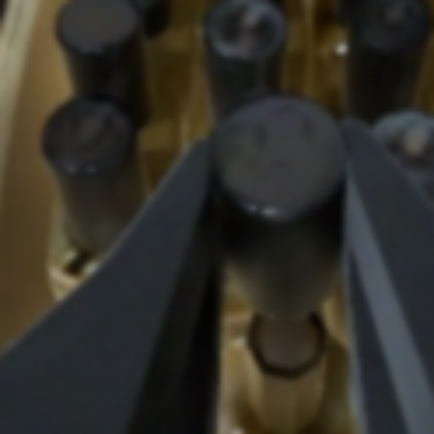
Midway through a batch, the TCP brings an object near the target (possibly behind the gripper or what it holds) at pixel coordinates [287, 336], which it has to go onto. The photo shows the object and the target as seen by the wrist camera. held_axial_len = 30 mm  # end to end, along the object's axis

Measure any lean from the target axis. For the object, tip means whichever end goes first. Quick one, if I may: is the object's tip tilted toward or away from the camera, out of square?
Away
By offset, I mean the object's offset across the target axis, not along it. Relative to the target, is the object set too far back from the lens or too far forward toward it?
Too far back from the lens, 4 mm.
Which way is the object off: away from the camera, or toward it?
away
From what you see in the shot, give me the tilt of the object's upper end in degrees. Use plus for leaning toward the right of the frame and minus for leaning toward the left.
-2°
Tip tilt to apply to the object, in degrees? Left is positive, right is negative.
+2°
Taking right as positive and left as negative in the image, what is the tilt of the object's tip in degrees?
2°
